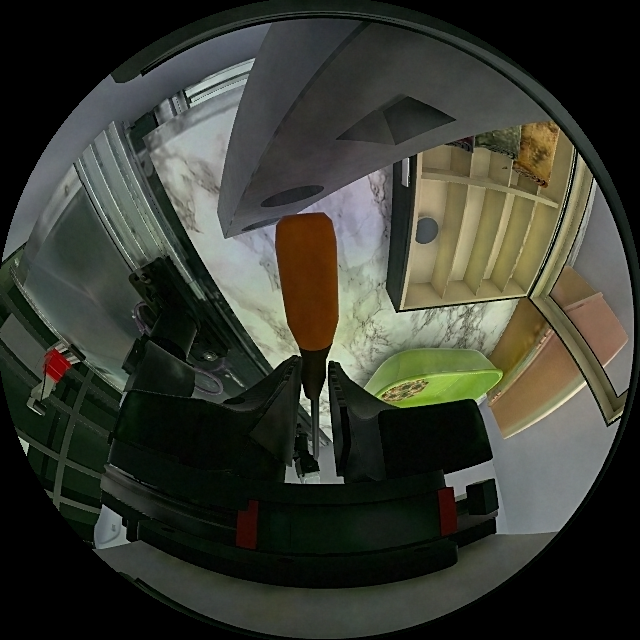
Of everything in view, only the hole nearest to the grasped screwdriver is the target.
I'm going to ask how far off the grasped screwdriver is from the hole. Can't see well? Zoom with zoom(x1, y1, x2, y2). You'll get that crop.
zoom(190, 140, 490, 440)
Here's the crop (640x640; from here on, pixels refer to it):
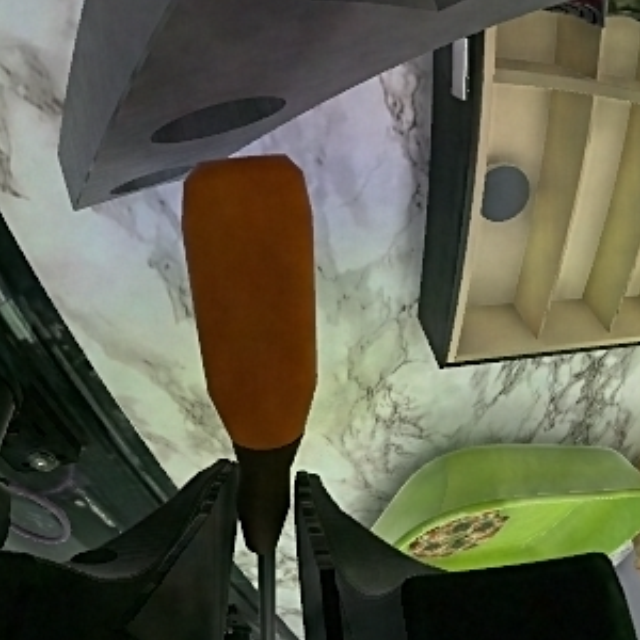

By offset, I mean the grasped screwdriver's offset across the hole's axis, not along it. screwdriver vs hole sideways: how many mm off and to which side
3.0 mm, right

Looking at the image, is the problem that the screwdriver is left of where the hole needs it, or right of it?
It's right of it.

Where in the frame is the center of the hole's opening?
(218,121)

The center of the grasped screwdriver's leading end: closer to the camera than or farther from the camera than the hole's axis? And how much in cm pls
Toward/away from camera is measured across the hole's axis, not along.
Hard to tell from this view: probably between 1.30 cm closer and 0.30 cm closer. A closer look or another angle would help.

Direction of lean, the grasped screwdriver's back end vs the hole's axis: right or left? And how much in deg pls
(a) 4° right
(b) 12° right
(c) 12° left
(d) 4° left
c

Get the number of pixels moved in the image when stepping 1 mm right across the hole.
4.5

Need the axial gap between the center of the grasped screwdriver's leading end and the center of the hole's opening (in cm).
1.05

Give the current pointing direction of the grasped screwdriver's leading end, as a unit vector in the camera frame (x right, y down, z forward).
[-0.04, -0.89, -0.46]

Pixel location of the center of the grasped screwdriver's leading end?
(242,155)

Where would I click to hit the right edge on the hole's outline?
(286,103)

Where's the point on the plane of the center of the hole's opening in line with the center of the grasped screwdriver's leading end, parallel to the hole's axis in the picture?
(229,109)

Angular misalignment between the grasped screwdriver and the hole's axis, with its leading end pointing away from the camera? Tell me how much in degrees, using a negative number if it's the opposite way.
-8

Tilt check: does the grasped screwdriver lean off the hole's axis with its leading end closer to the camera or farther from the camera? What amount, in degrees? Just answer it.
8° closer
